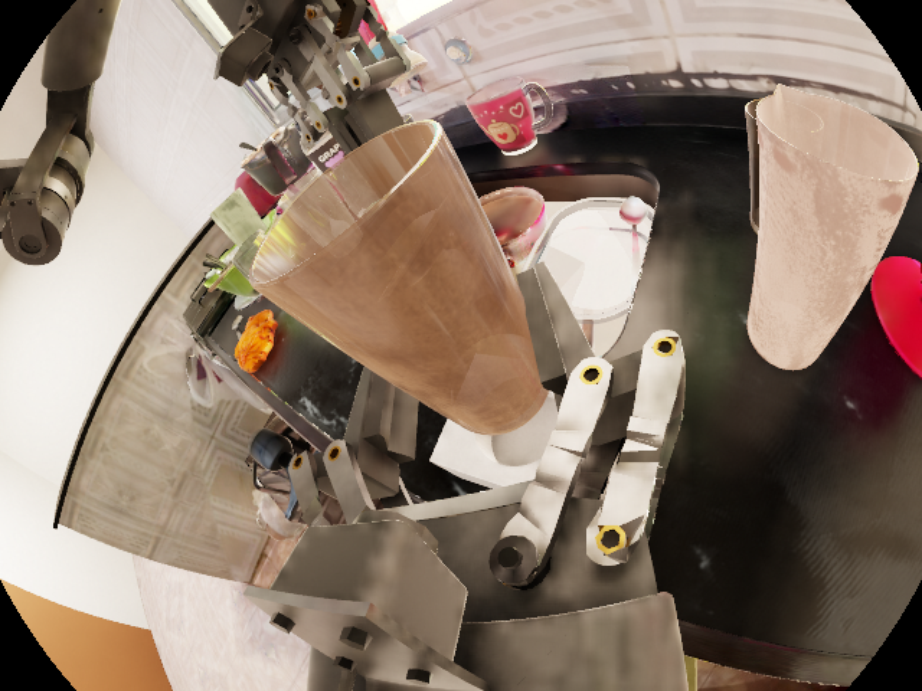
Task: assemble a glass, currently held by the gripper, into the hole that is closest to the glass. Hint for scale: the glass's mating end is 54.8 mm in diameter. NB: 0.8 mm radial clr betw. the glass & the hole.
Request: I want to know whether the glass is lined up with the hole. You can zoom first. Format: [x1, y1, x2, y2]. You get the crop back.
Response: [200, 90, 640, 530]
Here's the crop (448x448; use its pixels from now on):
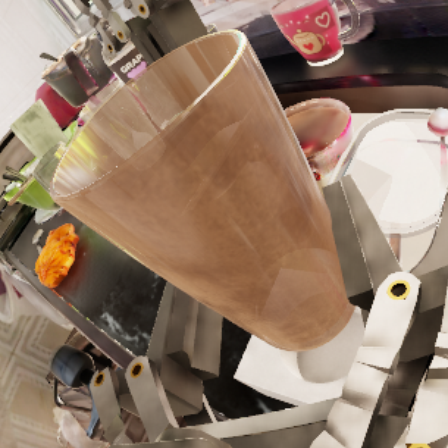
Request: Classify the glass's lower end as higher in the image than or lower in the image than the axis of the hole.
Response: Lower
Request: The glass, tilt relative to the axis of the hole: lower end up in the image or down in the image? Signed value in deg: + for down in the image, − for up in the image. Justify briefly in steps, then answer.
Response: Lower end at x=304, y=300
50 mm back along its center line: x=251, y=237
If it were straight, that would be at x=253, y=235
The difference has a component of 0.9 px down in the image
At about 2.15 px/mm, that's 0.9 / 2.15 = 0.4 mm
Its rear end leans asin(0.4 / 50) = 0° that way
Final answer: 0
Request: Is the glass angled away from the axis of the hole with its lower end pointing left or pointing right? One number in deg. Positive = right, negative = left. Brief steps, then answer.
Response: Lower end at x=304, y=300
50 mm back along its center line: x=251, y=237
If it were straight, that would be at x=253, y=235
The difference has a component of 1.8 px left
At about 2.62 px/mm, that's 1.8 / 2.62 = 0.7 mm
Its rear end leans asin(0.7 / 50) = 1° that way, so its lower end points right
Final answer: 1
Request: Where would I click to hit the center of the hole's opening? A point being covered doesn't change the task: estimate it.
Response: x=324, y=335
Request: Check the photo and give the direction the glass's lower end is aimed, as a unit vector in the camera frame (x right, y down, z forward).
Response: [0.46, 0.53, 0.72]
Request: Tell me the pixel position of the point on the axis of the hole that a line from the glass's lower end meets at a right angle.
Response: x=293, y=298
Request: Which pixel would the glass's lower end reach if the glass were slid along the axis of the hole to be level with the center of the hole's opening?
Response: x=334, y=337
